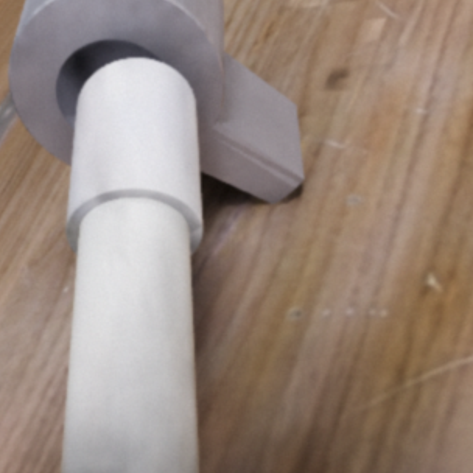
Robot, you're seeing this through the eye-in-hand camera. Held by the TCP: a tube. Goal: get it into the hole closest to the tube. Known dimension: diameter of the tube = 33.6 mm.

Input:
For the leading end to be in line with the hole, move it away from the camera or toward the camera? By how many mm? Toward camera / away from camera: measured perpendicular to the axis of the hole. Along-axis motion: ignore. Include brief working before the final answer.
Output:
Leading end at (136, 113), hole at (115, 98)
Gap along the axis ≈ 6.1 mm
Pushed straight in, it lands at (137, 98)
Its miss has a component of 3.0 px toward the camera
Scale that way ≈ 3.05 px/mm
Offset = 3.0 / 3.05 = 1.0 mm
Answer: away, 1.0 mm
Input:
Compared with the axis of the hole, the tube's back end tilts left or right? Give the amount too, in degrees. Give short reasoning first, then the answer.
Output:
Leading end at (136, 113)
50 mm back along its center line: (133, 256)
If it were straight, that would be at (121, 254)
The difference has a component of 12.2 px right
At about 4.16 px/mm, that's 12.2 / 4.16 = 2.9 mm
Its back end leans asin(2.9 / 50) = 3° that way, so its leading end points left
Answer: right, 3°
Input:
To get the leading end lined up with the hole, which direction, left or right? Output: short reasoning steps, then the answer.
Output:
Leading end at (136, 113), hole at (115, 98)
Gap along the axis ≈ 6.1 mm
Pushed straight in, it lands at (137, 98)
Its miss has a component of 22.0 px right
Scale that way ≈ 3.45 px/mm
Offset = 22.0 / 3.45 = 6.4 mm
Answer: left
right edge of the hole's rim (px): (174, 106)
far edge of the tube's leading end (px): (129, 158)
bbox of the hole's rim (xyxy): [56, 39, 175, 147]
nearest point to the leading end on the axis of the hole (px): (113, 113)
